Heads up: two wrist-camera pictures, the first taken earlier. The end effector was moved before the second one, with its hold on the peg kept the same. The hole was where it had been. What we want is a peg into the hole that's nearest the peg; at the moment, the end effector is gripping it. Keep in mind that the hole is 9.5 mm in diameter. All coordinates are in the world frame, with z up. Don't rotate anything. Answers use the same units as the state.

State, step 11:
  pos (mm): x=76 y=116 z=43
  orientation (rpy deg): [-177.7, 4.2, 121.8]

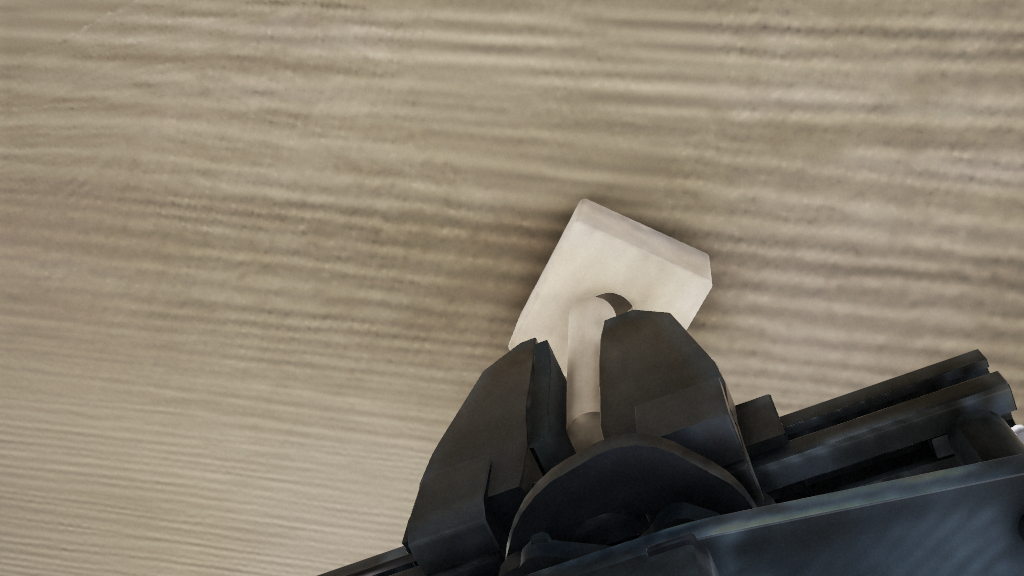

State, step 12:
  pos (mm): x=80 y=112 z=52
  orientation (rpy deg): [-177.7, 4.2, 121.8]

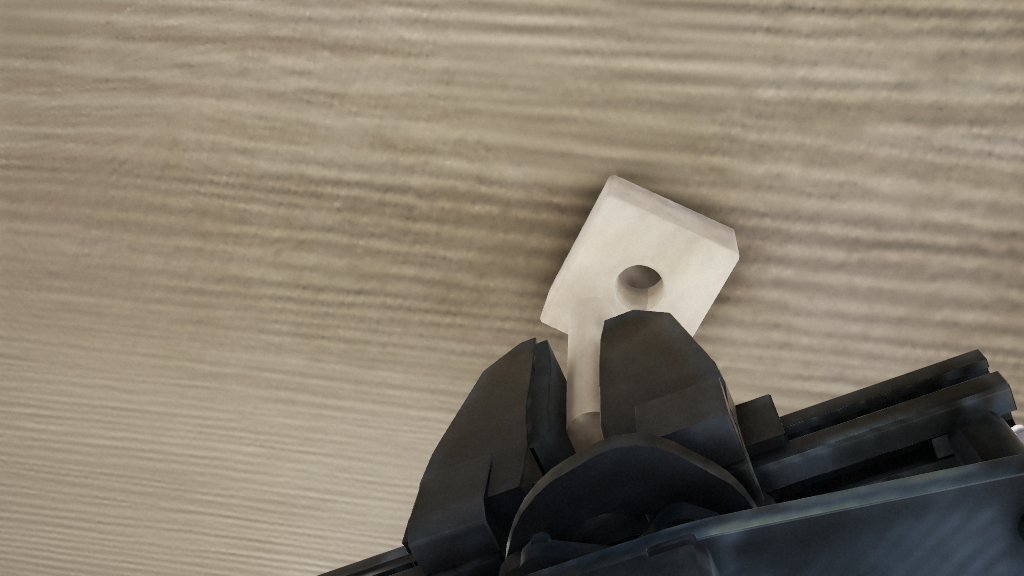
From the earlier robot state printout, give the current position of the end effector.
x=80 y=112 z=52
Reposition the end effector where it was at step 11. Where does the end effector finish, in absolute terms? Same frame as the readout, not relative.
x=76 y=116 z=43
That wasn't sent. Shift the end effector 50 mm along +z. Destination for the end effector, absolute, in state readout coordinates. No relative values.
x=80 y=112 z=102
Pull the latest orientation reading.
[-177.7, 4.2, 121.8]
